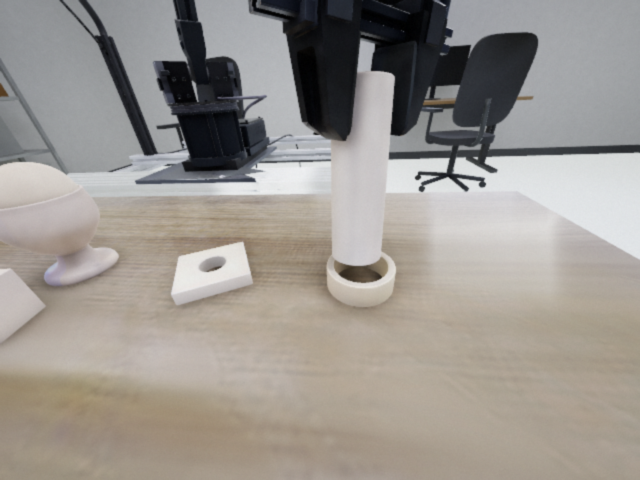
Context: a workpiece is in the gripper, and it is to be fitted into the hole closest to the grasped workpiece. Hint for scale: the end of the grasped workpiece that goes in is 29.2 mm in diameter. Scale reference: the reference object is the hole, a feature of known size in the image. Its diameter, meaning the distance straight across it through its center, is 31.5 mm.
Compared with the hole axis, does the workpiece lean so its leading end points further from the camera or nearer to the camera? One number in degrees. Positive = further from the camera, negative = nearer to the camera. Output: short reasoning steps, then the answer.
Leading end at [356, 254]
50 mm back along its center line: [358, 169]
If it were straight, that would be at [359, 171]
The difference has a component of 3.8 px further from the camera
At about 0.53 px/mm, that's 3.8 / 0.53 = 7.2 mm
Its upper end leans asin(7.2 / 50) = 8° that way, so its leading end points nearer to the camera
So: -8

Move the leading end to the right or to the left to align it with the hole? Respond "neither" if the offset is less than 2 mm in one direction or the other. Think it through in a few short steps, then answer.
Leading end at [356, 254], hole at [360, 263]
Gap along the axis ≈ 4.3 mm
Pushed straight in, it lands at [355, 259]
Its miss has a component of 4.9 px to the left
Scale that way ≈ 1.66 px/mm
Offset = 4.9 / 1.66 = 3.0 mm
So: right

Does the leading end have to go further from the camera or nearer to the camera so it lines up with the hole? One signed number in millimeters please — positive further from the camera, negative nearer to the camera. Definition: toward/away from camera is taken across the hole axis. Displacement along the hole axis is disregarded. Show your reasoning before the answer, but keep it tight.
Leading end at [356, 254], hole at [360, 263]
Gap along the axis ≈ 4.3 mm
Pushed straight in, it lands at [355, 259]
Its miss has a component of 3.7 px further from the camera
Scale that way ≈ 0.98 px/mm
Offset = 3.7 / 0.98 = 3.8 mm
So: -3.8

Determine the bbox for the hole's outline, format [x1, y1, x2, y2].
[333, 248, 388, 282]

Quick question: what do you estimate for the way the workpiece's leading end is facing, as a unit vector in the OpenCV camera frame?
[0.03, 0.92, 0.39]

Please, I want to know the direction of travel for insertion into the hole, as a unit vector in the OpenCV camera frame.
[0.05, 0.85, 0.52]
